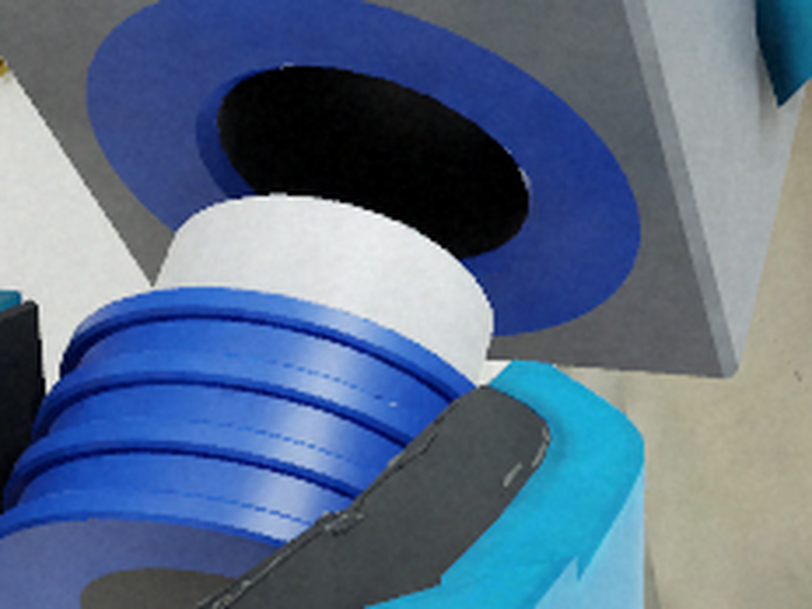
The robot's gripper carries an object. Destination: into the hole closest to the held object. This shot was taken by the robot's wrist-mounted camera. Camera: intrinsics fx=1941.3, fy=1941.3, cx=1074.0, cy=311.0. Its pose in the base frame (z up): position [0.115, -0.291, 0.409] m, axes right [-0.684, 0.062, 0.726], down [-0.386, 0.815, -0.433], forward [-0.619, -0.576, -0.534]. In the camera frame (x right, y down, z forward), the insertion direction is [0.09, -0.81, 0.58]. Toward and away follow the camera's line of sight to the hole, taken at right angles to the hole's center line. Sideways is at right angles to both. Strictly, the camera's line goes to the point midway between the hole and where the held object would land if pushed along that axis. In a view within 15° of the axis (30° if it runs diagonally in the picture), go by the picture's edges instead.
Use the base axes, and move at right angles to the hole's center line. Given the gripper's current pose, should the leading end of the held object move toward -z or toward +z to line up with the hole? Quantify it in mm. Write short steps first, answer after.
Move to the right ≈ -0.9 mm, along [-0.94, 0.14, 0.31]
Move further from the camera ≈ 0.1 mm, along [-0.32, -0.07, -0.95]
z: -0.9 × 0.31 + 0.1 × -0.95 = -0.4 mm
Answer: -z, 0.4 mm

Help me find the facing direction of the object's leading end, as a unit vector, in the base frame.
[-0.08, -0.99, 0.09]

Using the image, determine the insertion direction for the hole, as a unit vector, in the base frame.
[-0.11, -0.99, 0.11]

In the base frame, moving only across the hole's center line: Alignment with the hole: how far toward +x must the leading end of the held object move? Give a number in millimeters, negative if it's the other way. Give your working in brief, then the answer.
Move to the right ≈ -0.9 mm, along [-0.94, 0.14, 0.31]
Move further from the camera ≈ 0.1 mm, along [-0.32, -0.07, -0.95]
x: -0.9 × -0.94 + 0.1 × -0.32 = 0.8 mm
Answer: 0.8

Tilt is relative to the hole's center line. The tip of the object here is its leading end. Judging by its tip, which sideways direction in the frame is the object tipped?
Left

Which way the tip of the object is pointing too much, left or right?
It points too much to the left.
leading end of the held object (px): (337, 286)
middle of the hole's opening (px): (369, 180)
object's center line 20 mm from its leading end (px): (280, 452)
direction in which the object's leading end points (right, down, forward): [0.06, -0.81, 0.58]
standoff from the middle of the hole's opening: 13.9 mm
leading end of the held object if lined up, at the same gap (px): (329, 284)
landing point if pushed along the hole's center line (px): (377, 183)
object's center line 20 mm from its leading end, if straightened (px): (273, 452)
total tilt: 2°
